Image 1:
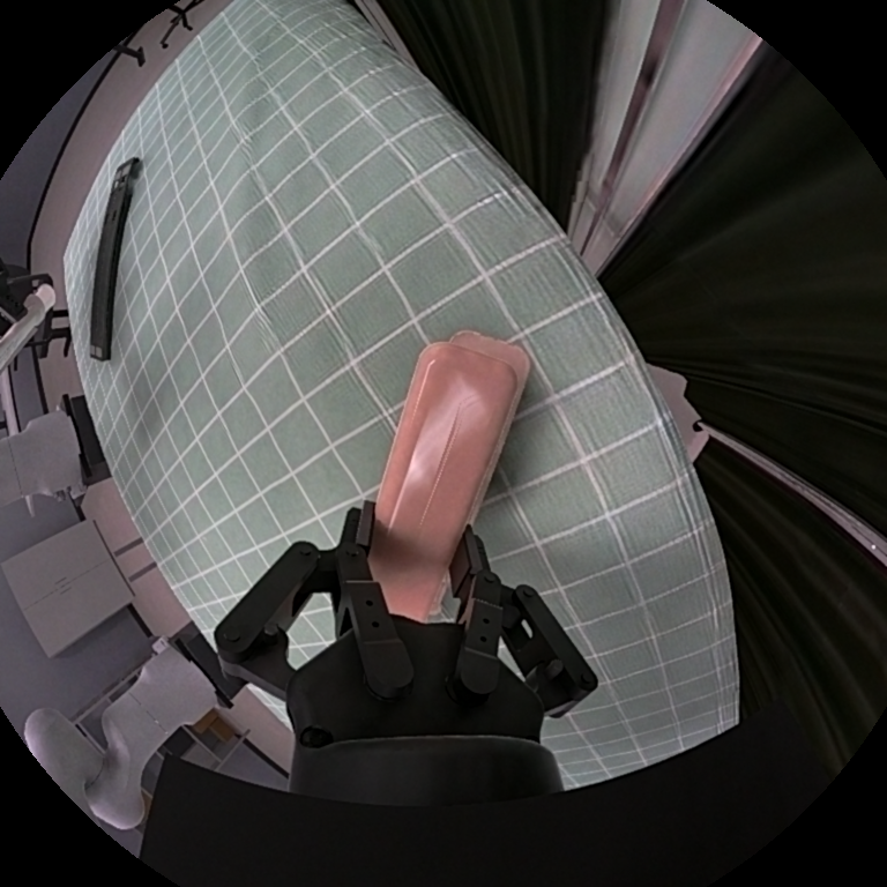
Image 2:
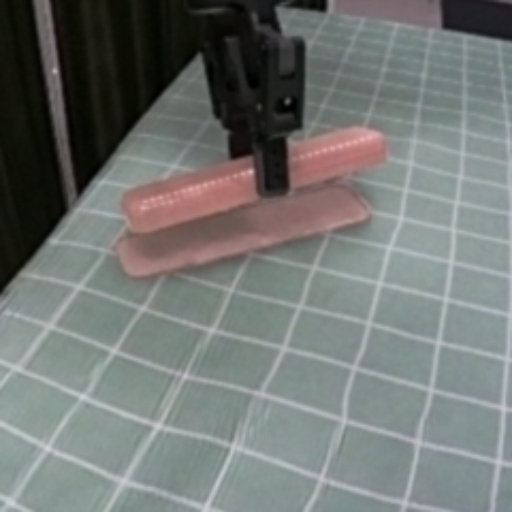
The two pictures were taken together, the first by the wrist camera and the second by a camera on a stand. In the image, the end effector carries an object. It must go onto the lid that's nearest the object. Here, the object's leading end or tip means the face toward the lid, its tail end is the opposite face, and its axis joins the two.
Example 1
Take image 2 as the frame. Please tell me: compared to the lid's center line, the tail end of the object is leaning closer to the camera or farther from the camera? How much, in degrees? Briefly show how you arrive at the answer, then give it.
If it were straight, the object would be seen about 54° from end-on
It's seen about 73° from end-on
Its tail end leans 73 - 54 = 19° farther from the camera, so its leading end points closer to the camera
Final answer: Farther, 19°

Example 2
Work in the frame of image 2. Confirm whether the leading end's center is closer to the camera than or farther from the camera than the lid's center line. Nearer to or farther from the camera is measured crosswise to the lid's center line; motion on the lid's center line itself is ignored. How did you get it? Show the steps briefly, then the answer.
Image 2: leading end at [261, 188], lid at [248, 224]
Image 1: leading end at [412, 526], lid at [444, 496]
Let g be the gap along the axis, d the offset away from image 2's camera, and s the offset to the right in image 2
s ≈ 8.3 mm
In image 2 it looks 24.9 mm out along the axis: 0.78 g + 0.63 d - 0.01 s = 24.9
In image 1 it looks -4.9 mm across the axis (right is positive): 0.98 d - 0.2 s = -4.9
Solving: g = 34.7 mm, d = -3.3 mm
Final answer: Closer

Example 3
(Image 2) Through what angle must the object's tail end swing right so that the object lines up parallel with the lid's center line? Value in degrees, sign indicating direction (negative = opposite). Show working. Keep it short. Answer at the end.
Leading end at [261, 188]
10 mm back along its center line: [259, 175]
If it were straight, that would be at [262, 177]
The difference has a component of 3.2 px left
At about 1.44 px/mm, that's 3.2 / 1.44 = 2.2 mm
Its tail end leans asin(2.2 / 10) = 13° that way, so its leading end points right
Final answer: 13

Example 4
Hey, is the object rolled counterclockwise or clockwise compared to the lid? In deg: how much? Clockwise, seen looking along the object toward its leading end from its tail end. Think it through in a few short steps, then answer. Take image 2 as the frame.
Across its leading end, its midline runs from [129, 227] to [377, 154]
Matched to the lid, that would run from [130, 228] to [375, 153]
So it's rolled about 1° clockwise
Final answer: Clockwise, 1°
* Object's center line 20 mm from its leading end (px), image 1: [414, 547]
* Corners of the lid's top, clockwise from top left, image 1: [453, 324], [539, 352], [437, 617], [378, 591]
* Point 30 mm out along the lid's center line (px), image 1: [429, 518]
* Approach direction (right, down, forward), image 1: [0.27, -0.25, 0.93]
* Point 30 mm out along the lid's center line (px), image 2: [250, 191]
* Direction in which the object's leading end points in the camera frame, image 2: [0.23, 0.94, 0.24]
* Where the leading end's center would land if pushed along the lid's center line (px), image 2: [259, 227]
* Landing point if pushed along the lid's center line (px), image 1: [431, 501]
